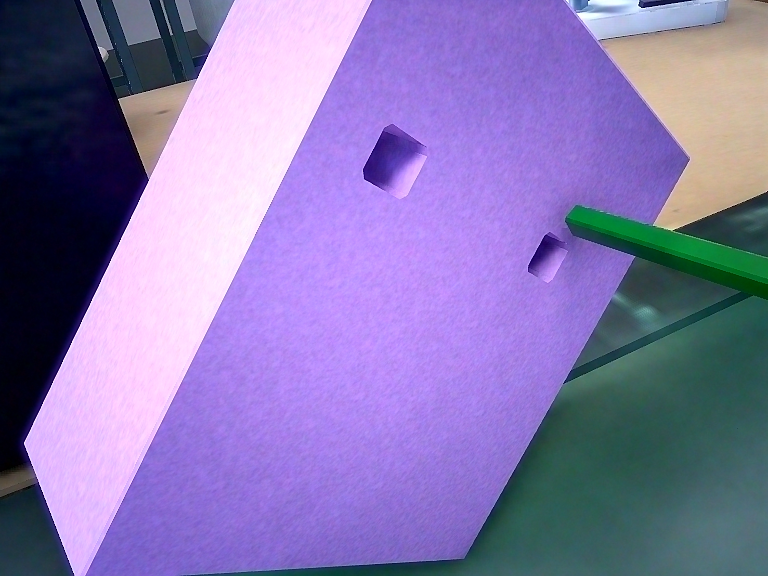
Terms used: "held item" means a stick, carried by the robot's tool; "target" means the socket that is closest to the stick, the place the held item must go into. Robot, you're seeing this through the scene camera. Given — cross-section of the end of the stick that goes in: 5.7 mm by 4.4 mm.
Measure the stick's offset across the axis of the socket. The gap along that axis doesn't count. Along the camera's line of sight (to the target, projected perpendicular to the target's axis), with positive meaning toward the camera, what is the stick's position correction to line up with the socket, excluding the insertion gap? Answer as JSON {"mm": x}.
{"mm": -1.8}

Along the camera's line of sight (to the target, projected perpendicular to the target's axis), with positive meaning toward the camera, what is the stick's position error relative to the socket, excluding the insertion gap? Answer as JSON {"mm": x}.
{"mm": 1.8}

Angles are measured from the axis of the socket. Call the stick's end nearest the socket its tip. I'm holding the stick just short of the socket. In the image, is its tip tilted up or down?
Down

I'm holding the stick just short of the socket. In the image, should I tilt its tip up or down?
Up

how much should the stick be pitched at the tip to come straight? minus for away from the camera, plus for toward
+8°

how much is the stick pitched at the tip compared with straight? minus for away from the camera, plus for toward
-8°

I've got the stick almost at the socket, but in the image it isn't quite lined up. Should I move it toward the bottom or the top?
bottom

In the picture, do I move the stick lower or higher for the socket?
Move it lower in the picture.

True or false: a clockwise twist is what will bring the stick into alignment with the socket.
False
